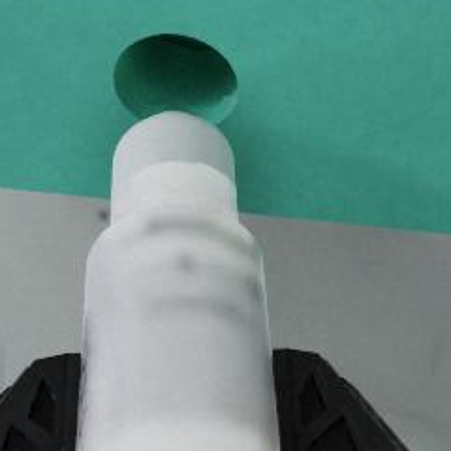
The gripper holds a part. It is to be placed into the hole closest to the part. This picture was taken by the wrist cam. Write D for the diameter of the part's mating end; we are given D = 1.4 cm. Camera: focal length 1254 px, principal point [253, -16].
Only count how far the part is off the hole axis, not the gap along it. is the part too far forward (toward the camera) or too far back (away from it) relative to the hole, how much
too far back, 4.4 mm
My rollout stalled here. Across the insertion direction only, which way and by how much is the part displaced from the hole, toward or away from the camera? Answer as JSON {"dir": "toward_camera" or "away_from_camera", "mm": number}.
{"dir": "away_from_camera", "mm": 4.4}
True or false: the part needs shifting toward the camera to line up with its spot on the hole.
True
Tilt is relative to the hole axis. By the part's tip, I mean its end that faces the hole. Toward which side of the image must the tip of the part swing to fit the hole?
Right
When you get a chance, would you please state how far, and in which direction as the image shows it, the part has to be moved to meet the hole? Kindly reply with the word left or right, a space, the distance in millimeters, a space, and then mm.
left 1.0 mm
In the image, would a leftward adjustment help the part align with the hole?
Yes
